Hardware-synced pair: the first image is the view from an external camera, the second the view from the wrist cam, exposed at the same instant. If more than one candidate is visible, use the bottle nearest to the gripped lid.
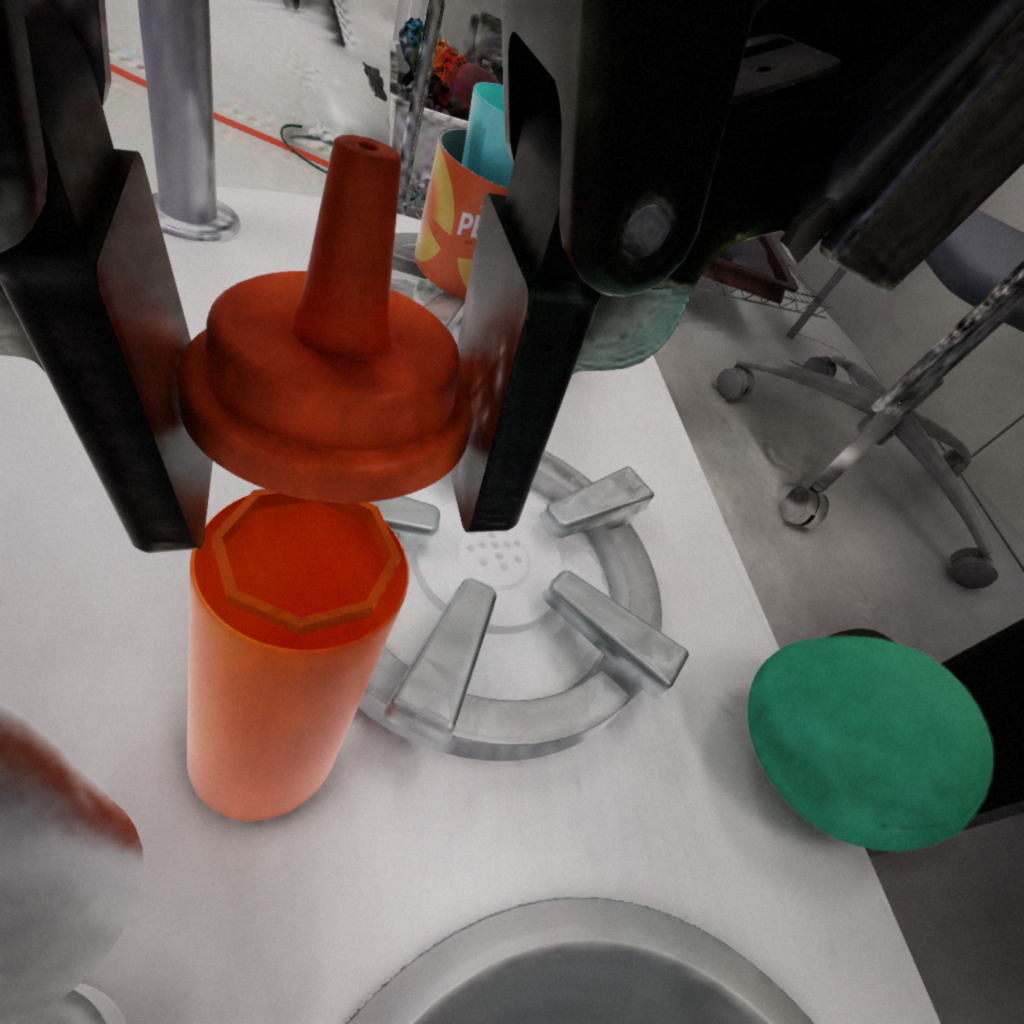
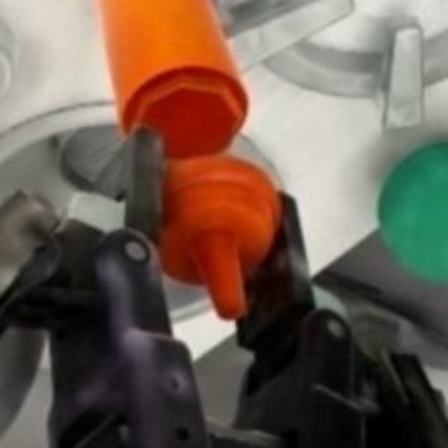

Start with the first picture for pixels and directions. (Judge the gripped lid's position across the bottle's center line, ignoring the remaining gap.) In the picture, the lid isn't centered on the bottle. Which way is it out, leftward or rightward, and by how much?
Rightward, 1 mm
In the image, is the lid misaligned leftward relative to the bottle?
No
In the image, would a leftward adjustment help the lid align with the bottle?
Yes
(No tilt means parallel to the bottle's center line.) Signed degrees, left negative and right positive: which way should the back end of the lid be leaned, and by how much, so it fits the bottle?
+4°
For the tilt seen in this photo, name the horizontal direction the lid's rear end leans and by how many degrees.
Left, 4°
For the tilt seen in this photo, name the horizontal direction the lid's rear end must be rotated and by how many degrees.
Right, 4°
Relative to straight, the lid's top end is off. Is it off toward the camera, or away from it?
away
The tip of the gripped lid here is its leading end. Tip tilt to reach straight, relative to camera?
3° away from the camera.
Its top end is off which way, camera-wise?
Away from the camera.
